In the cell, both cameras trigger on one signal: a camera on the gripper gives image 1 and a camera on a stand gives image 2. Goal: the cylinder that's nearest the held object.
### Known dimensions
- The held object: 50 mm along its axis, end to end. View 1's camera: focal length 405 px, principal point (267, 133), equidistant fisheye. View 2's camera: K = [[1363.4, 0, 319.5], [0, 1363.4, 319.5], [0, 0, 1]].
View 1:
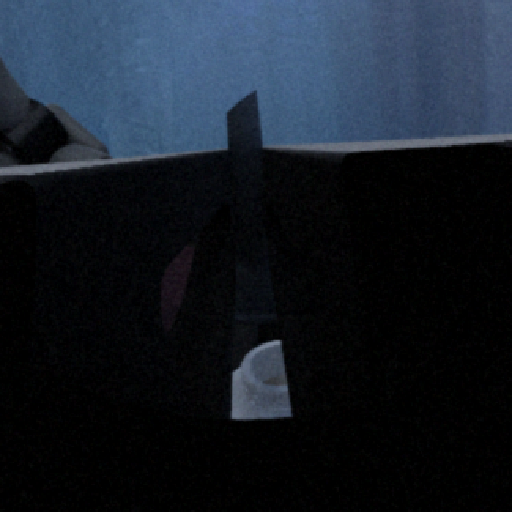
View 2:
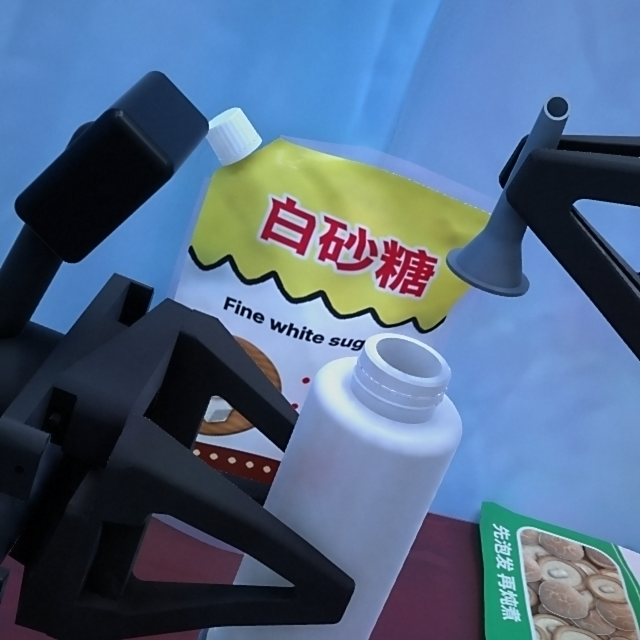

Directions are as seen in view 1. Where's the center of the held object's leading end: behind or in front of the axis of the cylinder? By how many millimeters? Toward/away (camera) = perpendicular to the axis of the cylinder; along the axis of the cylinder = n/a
In front, 8.6 mm
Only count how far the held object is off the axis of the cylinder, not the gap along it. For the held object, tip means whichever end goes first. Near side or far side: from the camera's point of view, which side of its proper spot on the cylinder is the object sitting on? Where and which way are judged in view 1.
Near side
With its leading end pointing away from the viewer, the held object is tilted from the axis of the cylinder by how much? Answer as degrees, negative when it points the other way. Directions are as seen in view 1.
-1.2
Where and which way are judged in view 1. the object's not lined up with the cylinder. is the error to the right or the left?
to the left
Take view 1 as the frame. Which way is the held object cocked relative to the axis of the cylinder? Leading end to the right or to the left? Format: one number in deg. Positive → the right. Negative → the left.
-0.5
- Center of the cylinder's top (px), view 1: (281, 364)
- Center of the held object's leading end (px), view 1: (257, 297)
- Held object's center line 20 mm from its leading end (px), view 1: (251, 223)
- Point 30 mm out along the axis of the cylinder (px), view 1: (275, 283)
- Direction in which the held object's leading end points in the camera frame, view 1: [0.06, 0.98, 0.18]
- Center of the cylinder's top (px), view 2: (409, 357)
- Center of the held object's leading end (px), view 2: (486, 273)
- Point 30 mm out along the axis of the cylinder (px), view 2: (450, 263)
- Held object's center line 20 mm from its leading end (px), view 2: (515, 205)
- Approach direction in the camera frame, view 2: [-0.33, 0.83, 0.45]
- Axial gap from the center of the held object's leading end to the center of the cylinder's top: 32.0 mm
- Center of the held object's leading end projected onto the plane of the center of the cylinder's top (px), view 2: (441, 374)
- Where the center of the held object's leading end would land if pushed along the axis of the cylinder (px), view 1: (267, 385)
